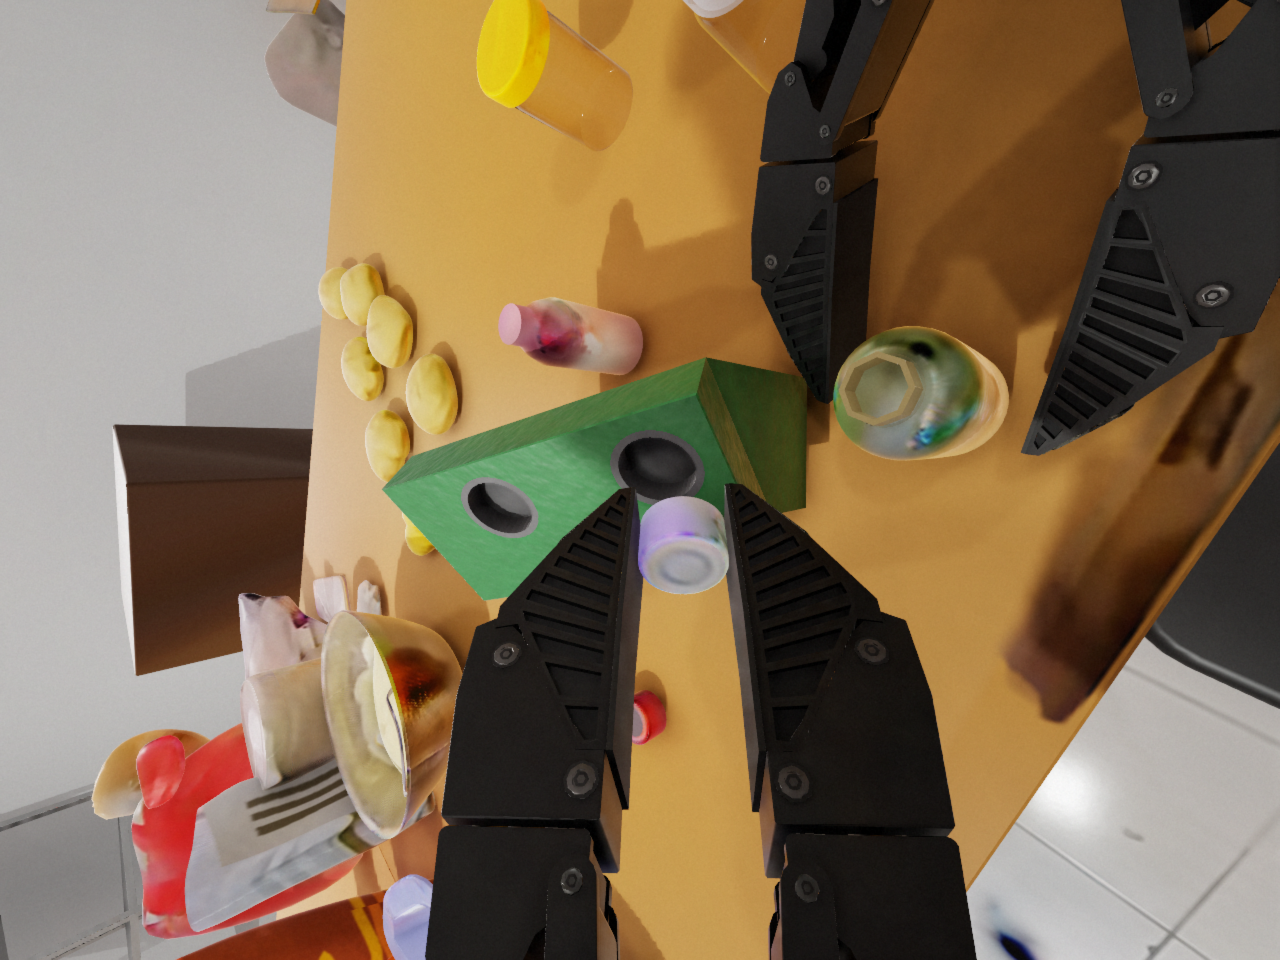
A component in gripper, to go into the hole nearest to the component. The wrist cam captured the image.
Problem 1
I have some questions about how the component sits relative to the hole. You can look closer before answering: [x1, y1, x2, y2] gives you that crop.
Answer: [530, 320, 820, 610]
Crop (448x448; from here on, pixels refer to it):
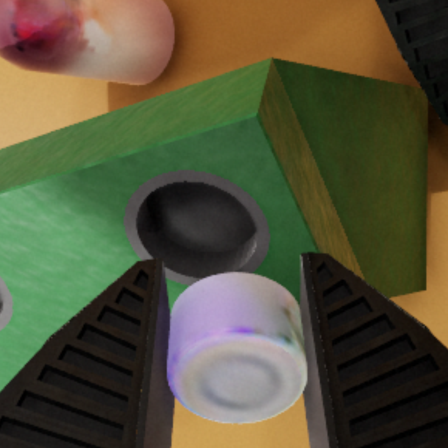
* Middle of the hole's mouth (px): [195, 232]
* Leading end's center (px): [235, 317]
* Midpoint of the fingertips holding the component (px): [235, 319]
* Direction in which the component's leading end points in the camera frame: [0.05, -0.62, 0.78]
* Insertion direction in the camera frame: [0.21, -0.63, 0.75]
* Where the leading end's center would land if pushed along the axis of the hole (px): [255, 224]

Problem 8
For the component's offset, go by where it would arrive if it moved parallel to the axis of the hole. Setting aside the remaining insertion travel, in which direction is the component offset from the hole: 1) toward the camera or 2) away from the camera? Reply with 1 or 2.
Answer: 1

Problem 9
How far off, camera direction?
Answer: 6.1 mm too close to the camera.

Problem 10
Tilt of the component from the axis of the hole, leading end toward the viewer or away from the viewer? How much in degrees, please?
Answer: 2.9 degrees away

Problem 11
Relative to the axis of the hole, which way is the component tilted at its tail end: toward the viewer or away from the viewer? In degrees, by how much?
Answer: 2.9 degrees toward

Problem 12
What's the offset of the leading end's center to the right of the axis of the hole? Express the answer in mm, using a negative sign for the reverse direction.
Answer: 11.5

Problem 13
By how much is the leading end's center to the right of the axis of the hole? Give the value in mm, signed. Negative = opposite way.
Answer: 11.5

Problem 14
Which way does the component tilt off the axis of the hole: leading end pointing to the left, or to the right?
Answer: Left

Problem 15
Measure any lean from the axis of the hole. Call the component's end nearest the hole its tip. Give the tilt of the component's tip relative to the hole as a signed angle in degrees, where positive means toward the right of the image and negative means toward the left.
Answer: -9.3°
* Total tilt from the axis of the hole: 9.7 degrees
